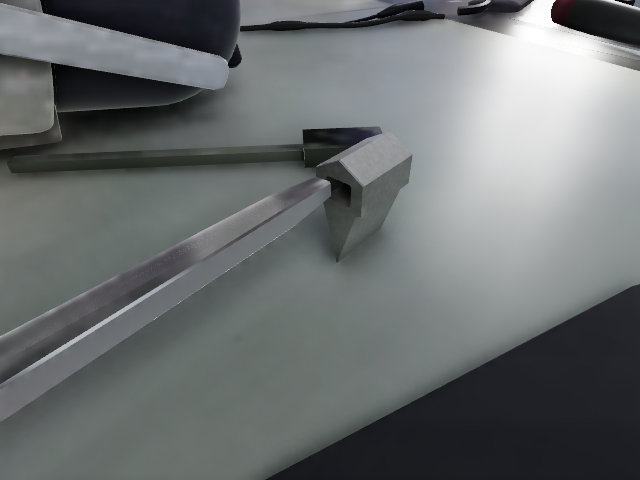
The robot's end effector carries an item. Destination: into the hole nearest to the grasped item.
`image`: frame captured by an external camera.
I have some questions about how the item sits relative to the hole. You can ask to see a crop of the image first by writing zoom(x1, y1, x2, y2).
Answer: zoom(210, 100, 360, 250)
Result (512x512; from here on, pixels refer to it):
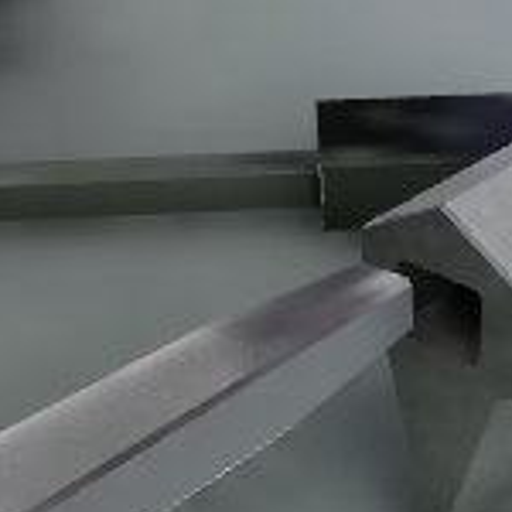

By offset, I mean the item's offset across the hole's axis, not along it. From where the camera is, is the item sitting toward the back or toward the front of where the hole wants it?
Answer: front

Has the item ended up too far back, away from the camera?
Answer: No

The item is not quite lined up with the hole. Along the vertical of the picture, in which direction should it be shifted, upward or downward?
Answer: Downward

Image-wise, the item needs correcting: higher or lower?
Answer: Lower

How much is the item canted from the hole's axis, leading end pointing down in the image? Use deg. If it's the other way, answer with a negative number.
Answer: 0

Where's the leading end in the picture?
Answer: (385, 295)

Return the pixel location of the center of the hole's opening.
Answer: (437, 312)

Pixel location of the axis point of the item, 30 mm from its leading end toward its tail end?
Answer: (97, 466)

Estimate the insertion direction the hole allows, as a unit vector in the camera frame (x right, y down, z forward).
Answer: [0.66, -0.47, 0.58]

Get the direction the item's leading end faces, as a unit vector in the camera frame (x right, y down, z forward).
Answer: [0.67, -0.47, 0.58]

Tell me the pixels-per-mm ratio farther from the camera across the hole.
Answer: 7.9

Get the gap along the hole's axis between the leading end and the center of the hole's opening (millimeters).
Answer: 4.9 mm

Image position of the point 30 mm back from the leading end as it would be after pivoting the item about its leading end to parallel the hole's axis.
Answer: (99, 468)

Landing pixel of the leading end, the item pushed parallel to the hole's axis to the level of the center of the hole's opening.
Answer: (424, 272)

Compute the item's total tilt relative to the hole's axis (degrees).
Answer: 0°
